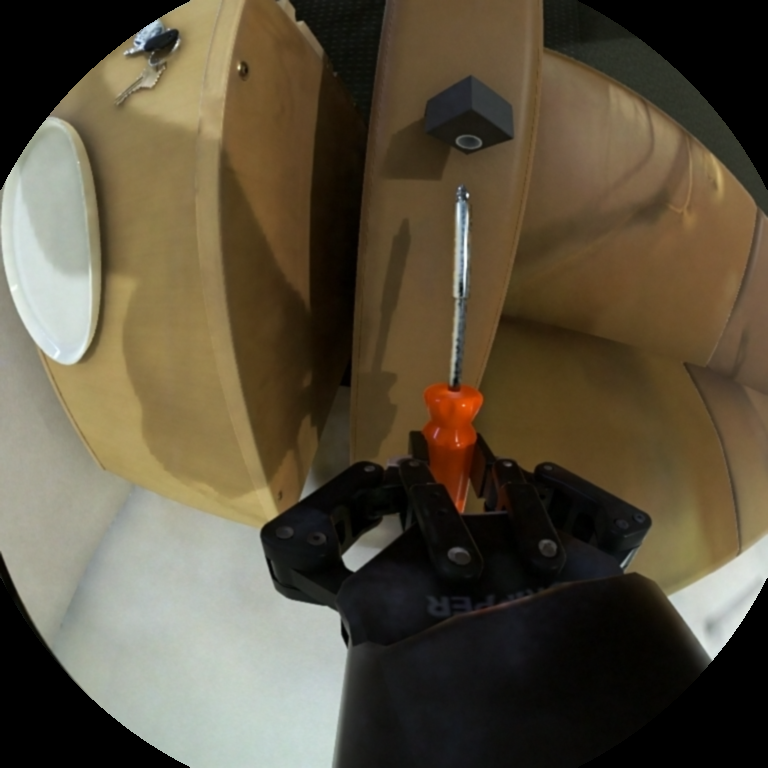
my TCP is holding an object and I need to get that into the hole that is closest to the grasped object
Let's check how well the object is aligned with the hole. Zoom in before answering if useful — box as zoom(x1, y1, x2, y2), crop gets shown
zoom(400, 110, 560, 270)
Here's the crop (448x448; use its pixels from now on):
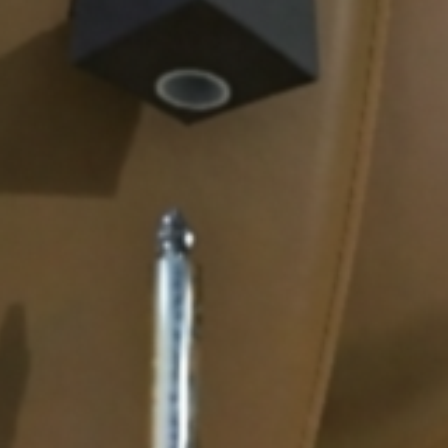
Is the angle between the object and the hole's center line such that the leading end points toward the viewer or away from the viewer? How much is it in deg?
toward, 4°
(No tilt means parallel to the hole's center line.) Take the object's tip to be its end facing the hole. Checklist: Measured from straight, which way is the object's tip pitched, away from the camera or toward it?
The tip is pitched 4° toward the camera.
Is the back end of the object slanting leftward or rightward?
It slants rightward.
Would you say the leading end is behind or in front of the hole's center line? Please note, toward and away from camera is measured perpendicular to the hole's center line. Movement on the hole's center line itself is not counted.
behind
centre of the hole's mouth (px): [193, 90]
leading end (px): [173, 207]
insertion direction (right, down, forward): [0.09, -0.97, -0.24]
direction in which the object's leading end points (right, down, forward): [0.02, -0.95, -0.30]
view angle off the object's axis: 68°
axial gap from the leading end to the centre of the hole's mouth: 24.4 mm
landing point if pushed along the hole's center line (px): [177, 97]
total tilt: 5°
